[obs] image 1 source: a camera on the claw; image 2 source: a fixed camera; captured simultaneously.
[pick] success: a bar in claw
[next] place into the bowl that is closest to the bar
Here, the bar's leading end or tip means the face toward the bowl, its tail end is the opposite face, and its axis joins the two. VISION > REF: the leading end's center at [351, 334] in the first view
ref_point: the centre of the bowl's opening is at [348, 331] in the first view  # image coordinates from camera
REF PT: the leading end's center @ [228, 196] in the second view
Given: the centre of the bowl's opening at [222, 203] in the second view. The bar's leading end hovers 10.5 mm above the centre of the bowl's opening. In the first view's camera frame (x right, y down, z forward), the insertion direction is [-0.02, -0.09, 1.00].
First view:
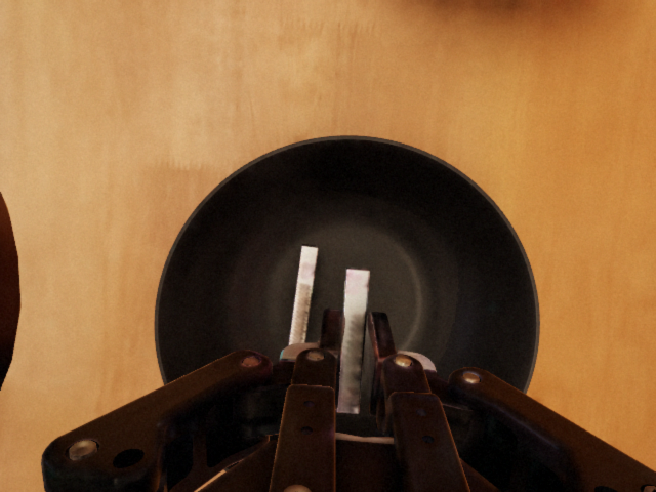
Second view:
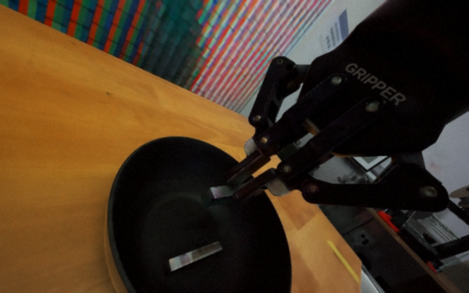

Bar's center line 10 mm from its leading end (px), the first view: [353, 340]
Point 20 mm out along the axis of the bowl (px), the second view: [236, 190]
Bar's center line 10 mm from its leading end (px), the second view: [235, 190]
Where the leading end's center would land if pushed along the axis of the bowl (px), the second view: [221, 203]
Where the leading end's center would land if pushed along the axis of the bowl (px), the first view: [350, 328]

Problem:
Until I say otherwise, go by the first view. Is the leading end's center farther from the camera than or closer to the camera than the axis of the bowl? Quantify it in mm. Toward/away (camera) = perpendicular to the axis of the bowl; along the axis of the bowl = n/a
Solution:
Closer, 1.2 mm

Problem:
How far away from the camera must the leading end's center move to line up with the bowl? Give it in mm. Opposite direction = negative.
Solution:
1.2

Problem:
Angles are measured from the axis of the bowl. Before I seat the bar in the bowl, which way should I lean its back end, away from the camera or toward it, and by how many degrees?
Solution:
Away from the camera, by 4.3 degrees.

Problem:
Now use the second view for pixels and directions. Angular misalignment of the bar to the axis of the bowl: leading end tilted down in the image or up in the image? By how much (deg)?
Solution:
Up, 0.6°
